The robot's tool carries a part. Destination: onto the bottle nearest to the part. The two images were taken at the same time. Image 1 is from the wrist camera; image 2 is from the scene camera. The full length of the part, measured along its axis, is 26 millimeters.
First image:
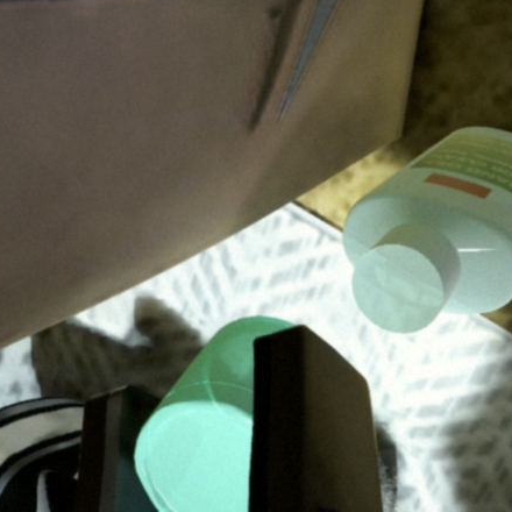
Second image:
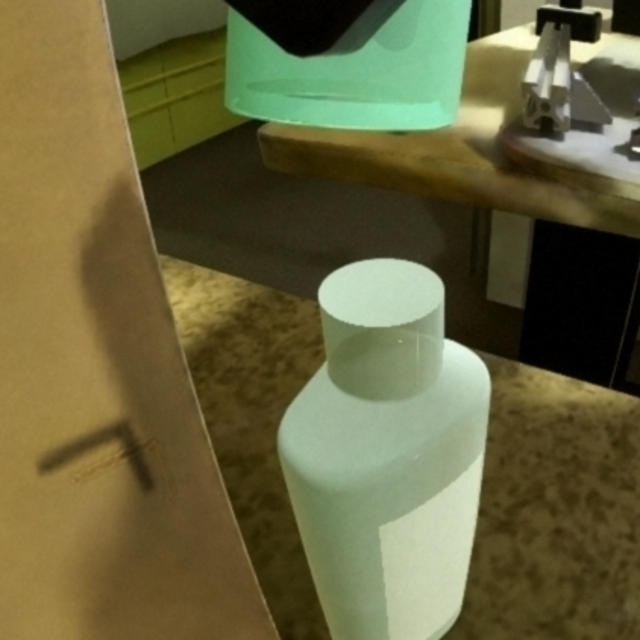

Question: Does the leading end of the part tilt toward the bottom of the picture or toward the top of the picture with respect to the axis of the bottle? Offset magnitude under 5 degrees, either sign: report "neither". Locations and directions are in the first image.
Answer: neither
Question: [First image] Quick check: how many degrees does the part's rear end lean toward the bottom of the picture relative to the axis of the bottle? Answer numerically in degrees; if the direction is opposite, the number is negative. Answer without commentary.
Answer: +1
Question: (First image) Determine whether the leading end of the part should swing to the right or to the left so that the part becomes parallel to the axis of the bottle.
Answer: Right
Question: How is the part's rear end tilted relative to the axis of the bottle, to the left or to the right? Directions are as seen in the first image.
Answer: Right
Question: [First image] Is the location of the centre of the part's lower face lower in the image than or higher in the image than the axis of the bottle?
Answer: Lower
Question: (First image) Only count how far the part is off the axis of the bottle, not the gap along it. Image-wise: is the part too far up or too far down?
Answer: Too far down
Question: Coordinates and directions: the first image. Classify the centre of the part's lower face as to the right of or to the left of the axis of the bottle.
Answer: Left
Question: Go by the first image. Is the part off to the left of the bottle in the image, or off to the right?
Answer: It's off to the left.
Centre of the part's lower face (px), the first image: (268, 378)
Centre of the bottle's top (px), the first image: (396, 289)
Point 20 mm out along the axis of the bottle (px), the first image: (359, 333)
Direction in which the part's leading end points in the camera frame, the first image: [0.22, -0.33, 0.92]
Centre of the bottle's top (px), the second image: (381, 289)
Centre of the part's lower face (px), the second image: (340, 110)
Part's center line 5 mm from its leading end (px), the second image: (344, 59)
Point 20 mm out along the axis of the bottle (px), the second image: (375, 151)
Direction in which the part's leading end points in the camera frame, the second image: [-0.10, 0.88, 0.46]
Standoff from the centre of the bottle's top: 29.0 mm
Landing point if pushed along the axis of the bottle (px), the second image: (357, 348)
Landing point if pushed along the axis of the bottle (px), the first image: (335, 309)
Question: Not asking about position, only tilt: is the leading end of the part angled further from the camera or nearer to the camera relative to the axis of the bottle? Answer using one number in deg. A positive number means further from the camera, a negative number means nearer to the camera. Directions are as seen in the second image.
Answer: -7
